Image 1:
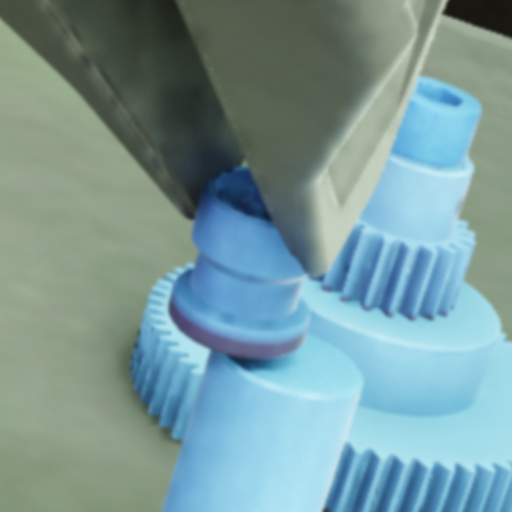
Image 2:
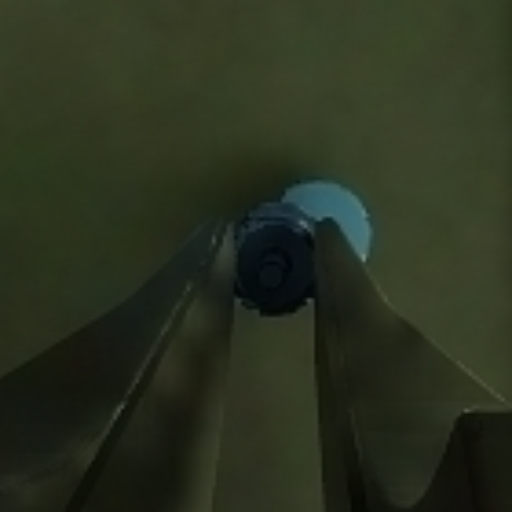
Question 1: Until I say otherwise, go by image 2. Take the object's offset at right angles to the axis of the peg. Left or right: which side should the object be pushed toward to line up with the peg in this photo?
right
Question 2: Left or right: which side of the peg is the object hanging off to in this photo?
left
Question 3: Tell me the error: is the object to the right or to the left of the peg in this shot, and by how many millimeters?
To the left, 5.9 millimeters
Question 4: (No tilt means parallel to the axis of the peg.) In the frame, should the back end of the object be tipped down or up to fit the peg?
up
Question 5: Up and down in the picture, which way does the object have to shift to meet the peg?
Up
